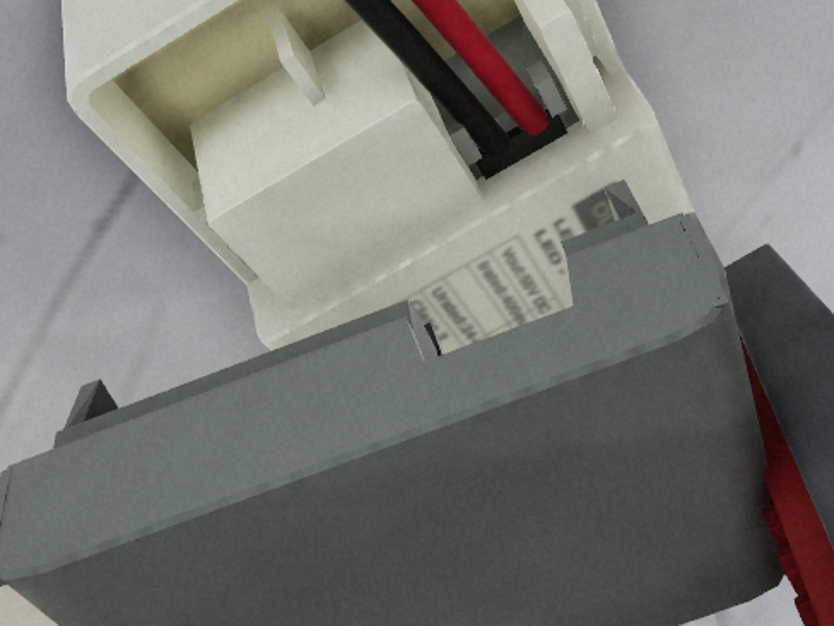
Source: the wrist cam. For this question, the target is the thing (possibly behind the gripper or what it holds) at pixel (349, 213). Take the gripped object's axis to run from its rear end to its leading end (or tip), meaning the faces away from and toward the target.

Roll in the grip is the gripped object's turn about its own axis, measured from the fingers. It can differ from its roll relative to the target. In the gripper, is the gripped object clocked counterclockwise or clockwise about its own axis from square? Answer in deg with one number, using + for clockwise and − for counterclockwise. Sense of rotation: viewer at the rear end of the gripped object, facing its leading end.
14

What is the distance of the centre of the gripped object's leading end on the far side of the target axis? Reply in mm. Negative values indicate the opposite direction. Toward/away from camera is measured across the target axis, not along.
-2.6

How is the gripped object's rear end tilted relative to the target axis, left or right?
left

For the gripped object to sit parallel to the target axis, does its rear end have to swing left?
no

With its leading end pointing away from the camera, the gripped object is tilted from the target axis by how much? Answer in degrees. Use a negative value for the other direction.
5

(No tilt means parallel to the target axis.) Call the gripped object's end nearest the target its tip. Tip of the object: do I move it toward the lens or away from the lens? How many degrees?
Toward the lens, 5°

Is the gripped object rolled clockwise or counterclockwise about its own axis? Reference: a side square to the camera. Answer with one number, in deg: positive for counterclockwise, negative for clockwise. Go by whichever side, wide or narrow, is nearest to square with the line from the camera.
15

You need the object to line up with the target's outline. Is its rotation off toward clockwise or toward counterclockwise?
It's off toward clockwise.

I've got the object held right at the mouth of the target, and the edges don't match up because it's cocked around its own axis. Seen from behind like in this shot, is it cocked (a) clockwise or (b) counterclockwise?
a

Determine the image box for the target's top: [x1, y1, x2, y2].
[202, 95, 485, 314]

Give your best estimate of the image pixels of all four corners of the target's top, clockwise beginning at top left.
x=202, y=225, x=415, y=95, x=485, y=201, x=292, y=314

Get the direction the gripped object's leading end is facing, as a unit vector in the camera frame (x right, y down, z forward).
[-0.19, -0.69, 0.70]

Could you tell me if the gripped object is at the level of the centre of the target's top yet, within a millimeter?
no

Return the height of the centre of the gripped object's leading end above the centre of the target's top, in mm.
22.9 mm

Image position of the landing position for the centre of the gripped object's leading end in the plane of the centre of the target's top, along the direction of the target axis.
x=344, y=188
